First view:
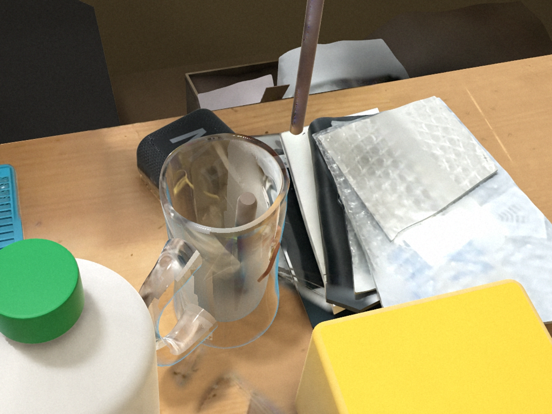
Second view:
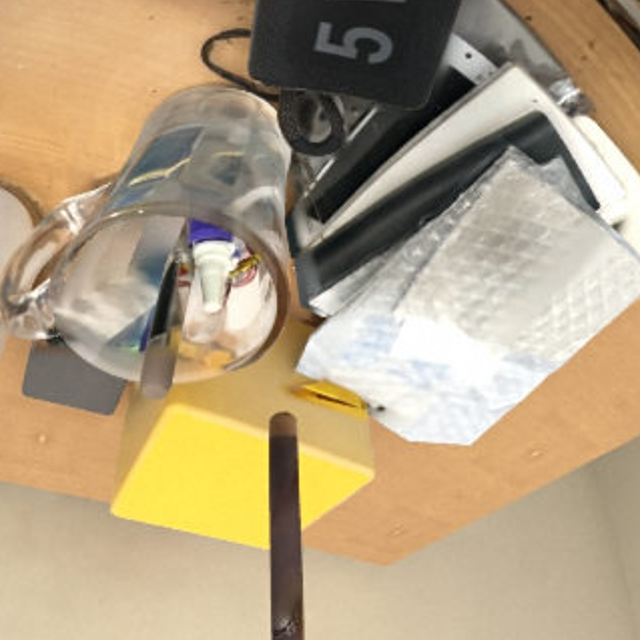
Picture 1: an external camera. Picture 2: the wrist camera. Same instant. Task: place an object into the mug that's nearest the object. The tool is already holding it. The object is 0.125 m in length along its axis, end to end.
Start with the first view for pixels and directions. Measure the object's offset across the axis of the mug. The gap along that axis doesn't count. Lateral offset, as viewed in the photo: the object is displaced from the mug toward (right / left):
Right
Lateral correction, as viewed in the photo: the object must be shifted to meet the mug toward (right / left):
Left
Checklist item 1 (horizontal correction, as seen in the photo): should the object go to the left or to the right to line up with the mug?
Left
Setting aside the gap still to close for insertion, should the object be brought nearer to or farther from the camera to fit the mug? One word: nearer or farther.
nearer
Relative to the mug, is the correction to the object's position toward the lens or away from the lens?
Toward the lens
